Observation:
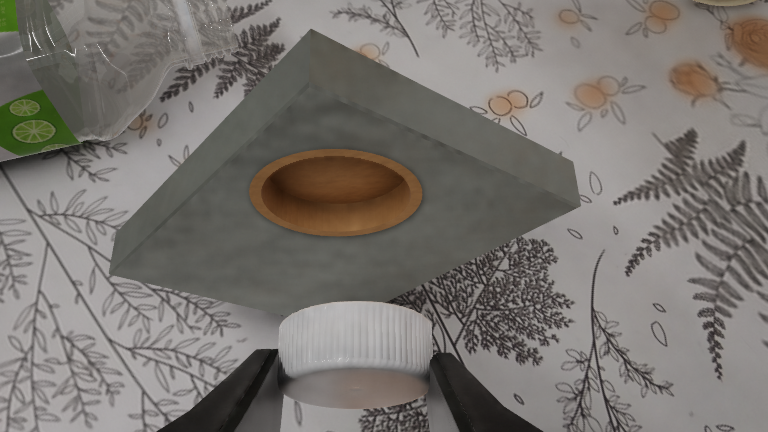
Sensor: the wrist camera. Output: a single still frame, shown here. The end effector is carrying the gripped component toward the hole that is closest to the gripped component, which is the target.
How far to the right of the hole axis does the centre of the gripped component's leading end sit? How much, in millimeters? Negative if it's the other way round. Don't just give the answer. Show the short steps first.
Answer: Leading end at (355, 330), hole at (336, 197)
Gap along the axis ≈ 28.4 mm
Pushed straight in, it lands at (355, 215)
Its miss has a component of 19.2 px right
Scale that way ≈ 4.35 px/mm
Offset = 19.2 / 4.35 = 4.4 mm
=> 4.4

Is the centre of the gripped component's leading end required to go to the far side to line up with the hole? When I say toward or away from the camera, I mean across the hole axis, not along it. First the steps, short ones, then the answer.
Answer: Leading end at (355, 330), hole at (336, 197)
Gap along the axis ≈ 28.4 mm
Pushed straight in, it lands at (355, 215)
Its miss has a component of 17.7 px to the far side
Scale that way ≈ 2.14 px/mm
Offset = 17.7 / 2.14 = 8.3 mm
=> no

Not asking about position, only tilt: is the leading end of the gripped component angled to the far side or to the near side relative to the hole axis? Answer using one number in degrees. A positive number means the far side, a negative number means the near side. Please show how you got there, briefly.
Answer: If it were straight, the gripped component would be seen about 71° from end-on
It's seen about 69° from end-on
Its back end leans 71 - 69 = 2° to the near side, so its leading end points to the far side
=> 2

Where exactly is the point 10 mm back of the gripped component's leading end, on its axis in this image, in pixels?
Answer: (355, 375)

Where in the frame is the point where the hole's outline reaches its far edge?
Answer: (337, 231)

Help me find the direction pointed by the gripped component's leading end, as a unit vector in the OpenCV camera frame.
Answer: [-0.02, -0.87, 0.50]

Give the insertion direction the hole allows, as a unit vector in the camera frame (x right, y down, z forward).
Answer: [-0.02, -0.88, 0.48]

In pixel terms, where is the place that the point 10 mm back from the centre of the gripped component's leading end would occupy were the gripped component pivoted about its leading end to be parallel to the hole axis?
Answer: (355, 376)
